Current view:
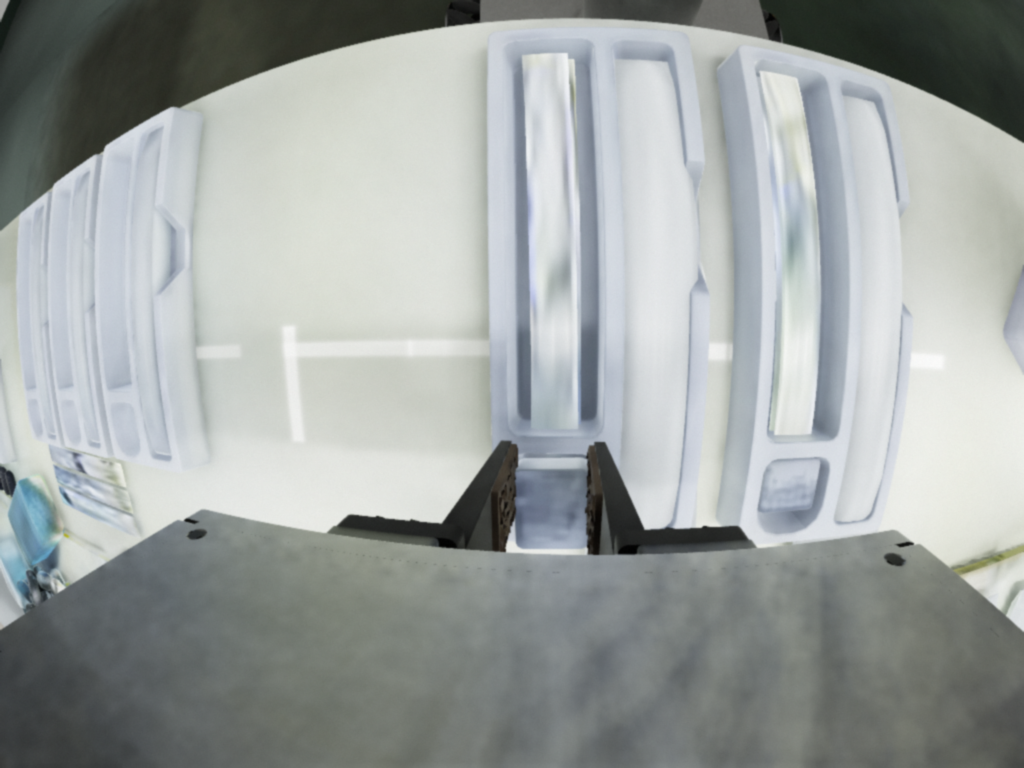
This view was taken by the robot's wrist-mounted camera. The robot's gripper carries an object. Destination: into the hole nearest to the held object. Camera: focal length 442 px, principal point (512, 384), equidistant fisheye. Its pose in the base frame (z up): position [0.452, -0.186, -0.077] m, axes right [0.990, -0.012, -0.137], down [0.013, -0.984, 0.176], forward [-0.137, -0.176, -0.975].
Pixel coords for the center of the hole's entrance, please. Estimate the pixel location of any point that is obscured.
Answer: (553, 492)
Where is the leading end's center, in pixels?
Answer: (553, 495)
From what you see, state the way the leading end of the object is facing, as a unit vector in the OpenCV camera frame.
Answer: [0.13, -0.10, 0.99]
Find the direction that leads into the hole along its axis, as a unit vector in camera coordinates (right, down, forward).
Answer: [0.14, -0.18, 0.97]
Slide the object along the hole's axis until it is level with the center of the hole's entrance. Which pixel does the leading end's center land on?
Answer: (555, 478)
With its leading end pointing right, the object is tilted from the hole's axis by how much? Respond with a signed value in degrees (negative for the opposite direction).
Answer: 0
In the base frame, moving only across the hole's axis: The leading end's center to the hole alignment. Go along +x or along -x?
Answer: -x
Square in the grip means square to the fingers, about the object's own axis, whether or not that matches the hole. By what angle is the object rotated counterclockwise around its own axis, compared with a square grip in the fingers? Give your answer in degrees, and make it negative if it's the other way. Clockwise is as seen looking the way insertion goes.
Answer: 2
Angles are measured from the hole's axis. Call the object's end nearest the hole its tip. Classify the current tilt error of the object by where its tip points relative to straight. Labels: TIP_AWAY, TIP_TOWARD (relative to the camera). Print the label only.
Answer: TIP_AWAY
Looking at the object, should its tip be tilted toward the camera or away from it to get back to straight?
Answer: toward
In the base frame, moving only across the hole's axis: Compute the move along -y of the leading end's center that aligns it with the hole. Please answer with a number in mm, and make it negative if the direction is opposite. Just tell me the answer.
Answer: 6.9
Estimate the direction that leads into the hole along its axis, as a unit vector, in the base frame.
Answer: [0.00, 0.00, -1.00]
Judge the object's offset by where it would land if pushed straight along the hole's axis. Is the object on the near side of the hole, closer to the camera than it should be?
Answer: Yes
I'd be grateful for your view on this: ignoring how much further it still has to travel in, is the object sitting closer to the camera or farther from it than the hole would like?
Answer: closer
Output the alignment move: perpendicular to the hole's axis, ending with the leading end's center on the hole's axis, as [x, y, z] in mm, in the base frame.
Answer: [-0.7, -6.9, 0.0]
